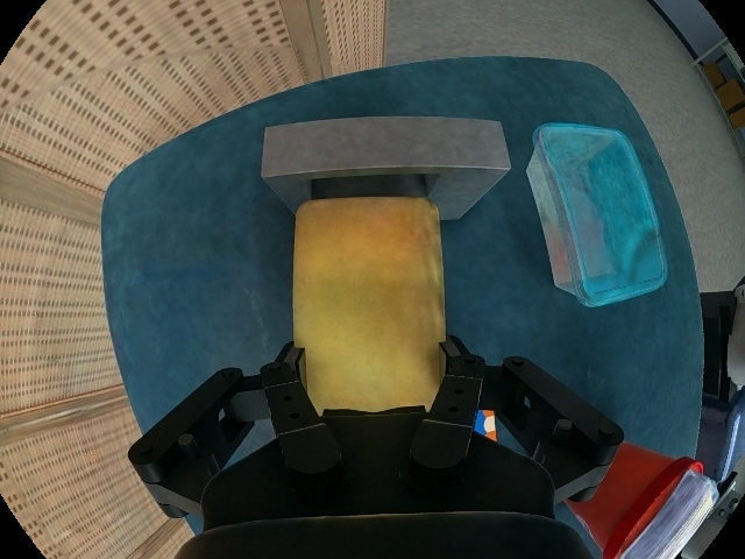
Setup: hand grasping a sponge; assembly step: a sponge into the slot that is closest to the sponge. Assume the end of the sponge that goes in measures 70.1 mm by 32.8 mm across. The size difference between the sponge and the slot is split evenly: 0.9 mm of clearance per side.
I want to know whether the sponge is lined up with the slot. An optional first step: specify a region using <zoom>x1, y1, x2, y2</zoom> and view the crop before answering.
<zoom>160, 100, 560, 500</zoom>
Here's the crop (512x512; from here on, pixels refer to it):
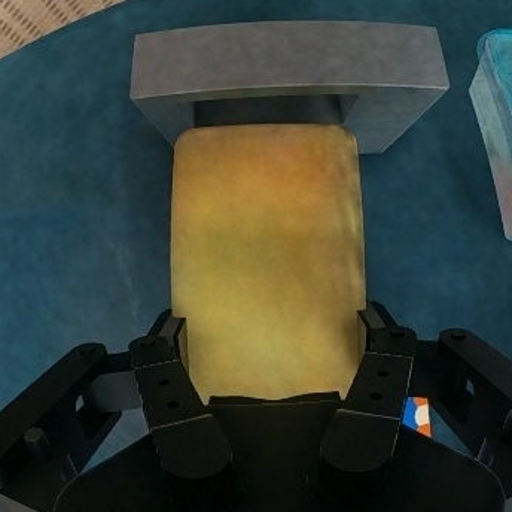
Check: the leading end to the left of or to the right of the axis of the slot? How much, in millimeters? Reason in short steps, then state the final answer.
Leading end at (263, 138), slot at (267, 112)
Gap along the axis ≈ 11.6 mm
Pushed straight in, it lands at (262, 113)
Its miss has a component of 5.2 px to the left
Scale that way ≈ 2.36 px/mm
Offset = 5.2 / 2.36 = 2.2 mm
So: 2.2 mm left
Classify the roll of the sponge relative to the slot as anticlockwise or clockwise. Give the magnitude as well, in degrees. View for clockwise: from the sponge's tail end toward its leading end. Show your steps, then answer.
Across its leading end, its midline runs from (190, 142) to (336, 137)
Matched to the slot, that would run from (191, 142) to (336, 137)
So it's rolled about 0°
So: 0°
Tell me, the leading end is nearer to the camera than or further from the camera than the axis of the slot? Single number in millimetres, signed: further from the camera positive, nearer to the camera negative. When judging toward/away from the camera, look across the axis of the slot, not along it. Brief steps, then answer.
Leading end at (263, 138), slot at (267, 112)
Gap along the axis ≈ 11.6 mm
Pushed straight in, it lands at (262, 113)
Its miss has a component of 0.2 px further from the camera
Scale that way ≈ 0.87 px/mm
Offset = 0.2 / 0.87 = 0.2 mm
So: 0.2
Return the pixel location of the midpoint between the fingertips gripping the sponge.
(271, 318)
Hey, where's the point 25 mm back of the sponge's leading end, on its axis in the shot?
(265, 196)
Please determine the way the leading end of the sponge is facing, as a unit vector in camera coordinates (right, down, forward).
[-0.04, -0.99, 0.15]
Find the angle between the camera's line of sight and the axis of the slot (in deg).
68
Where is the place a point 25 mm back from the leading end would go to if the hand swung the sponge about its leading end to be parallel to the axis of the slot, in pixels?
(266, 197)
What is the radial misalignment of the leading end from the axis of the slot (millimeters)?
2.2
